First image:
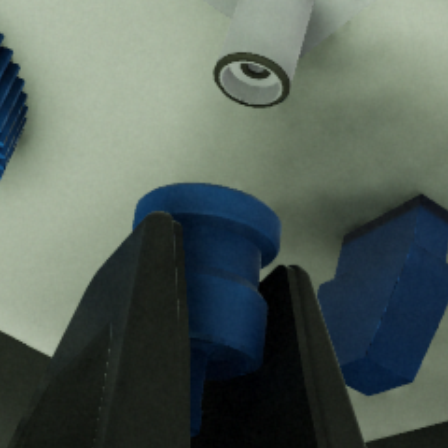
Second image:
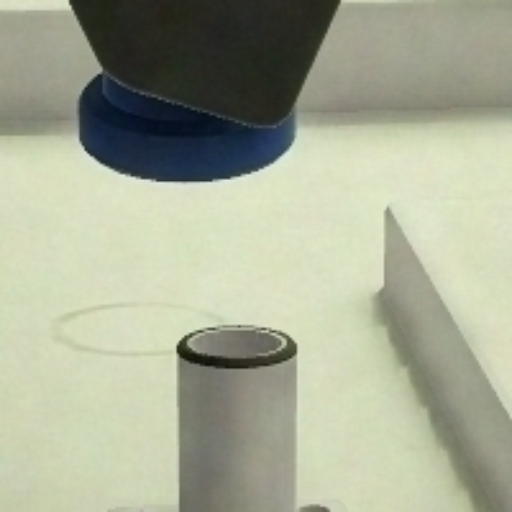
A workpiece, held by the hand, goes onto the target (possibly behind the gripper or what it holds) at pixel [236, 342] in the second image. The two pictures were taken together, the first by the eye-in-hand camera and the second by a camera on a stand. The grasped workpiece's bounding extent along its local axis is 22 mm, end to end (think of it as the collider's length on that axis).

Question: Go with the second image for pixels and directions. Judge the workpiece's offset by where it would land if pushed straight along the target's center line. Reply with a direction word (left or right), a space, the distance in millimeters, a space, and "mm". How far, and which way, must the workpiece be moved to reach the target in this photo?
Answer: right 3 mm
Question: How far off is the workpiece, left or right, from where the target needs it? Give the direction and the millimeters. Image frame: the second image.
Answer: 3 mm left
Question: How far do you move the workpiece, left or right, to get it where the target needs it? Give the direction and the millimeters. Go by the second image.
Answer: 3 mm right
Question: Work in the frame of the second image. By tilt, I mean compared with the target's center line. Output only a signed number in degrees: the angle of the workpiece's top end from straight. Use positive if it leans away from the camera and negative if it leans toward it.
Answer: -10
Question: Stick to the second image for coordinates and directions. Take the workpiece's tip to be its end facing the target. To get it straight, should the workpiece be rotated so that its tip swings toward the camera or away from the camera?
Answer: Toward the camera
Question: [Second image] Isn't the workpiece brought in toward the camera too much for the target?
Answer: Yes
